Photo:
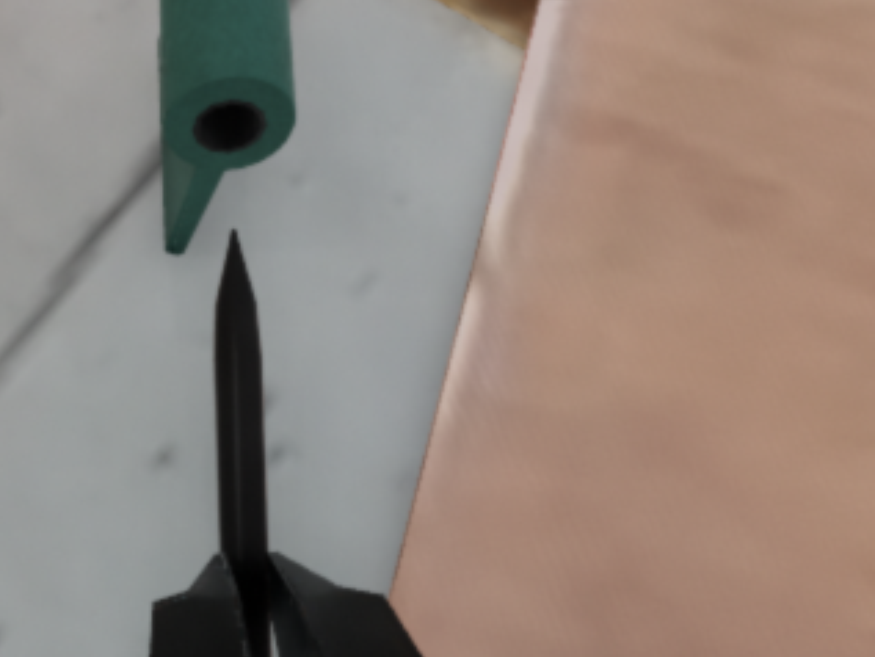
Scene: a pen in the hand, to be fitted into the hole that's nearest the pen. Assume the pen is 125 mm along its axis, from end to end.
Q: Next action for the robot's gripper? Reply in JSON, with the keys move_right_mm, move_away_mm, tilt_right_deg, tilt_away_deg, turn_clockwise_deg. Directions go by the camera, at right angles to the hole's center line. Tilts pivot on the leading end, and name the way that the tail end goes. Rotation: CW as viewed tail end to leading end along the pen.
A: {"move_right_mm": 0.2, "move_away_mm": 1.7, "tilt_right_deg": 1, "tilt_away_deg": -9, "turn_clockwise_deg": 0}
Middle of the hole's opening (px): (229, 127)
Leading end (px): (233, 230)
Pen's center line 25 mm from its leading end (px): (237, 364)
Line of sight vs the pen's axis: 67 degrees
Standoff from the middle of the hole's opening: 23 mm
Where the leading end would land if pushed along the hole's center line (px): (228, 121)
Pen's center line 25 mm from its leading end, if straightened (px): (239, 357)
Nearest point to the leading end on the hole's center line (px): (234, 235)
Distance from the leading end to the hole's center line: 2 mm
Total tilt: 9 degrees
